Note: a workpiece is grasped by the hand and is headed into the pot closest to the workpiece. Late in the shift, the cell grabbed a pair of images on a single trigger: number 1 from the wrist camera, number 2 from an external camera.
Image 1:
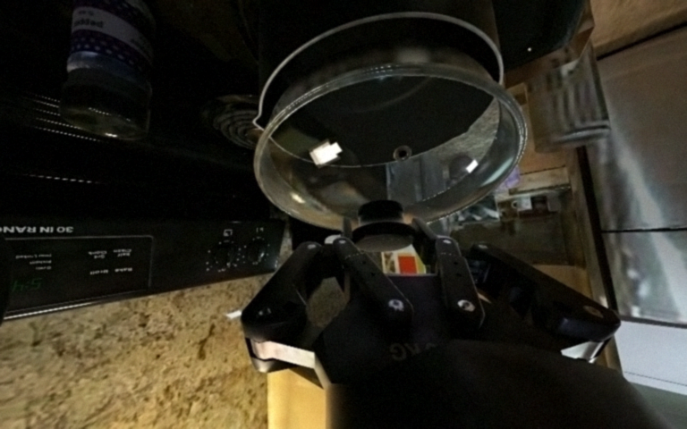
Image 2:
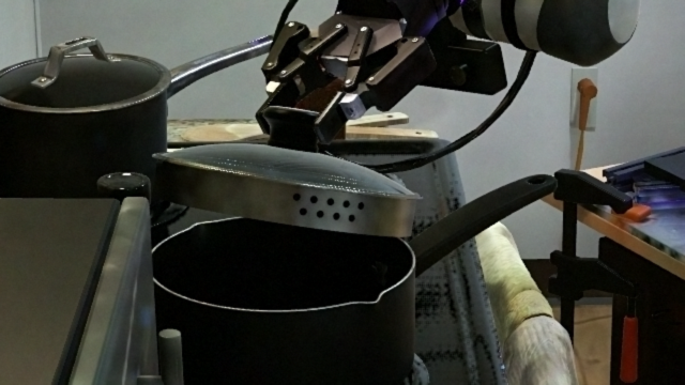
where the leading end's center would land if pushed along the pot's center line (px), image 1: (372, 128)
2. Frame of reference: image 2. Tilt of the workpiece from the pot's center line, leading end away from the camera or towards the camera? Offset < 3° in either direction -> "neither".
towards
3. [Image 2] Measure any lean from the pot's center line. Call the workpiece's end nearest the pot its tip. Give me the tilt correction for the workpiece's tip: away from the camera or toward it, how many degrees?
Away from the camera, 17°
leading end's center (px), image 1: (375, 164)
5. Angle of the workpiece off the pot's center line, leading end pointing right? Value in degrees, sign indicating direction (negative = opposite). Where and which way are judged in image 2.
-10
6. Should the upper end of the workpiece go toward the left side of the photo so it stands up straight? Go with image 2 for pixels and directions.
Yes
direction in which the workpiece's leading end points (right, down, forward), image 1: [0.00, -0.90, 0.43]
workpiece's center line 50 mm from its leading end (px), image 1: (380, 210)
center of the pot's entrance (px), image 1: (371, 128)
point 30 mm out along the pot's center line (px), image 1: (374, 157)
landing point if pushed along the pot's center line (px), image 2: (282, 260)
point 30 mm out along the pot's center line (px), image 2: (280, 223)
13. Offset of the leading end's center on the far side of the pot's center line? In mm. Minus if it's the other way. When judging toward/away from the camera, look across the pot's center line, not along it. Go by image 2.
-0.4
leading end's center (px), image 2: (281, 215)
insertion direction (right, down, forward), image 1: [-0.06, -0.99, 0.12]
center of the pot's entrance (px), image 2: (281, 260)
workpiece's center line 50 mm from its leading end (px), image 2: (292, 149)
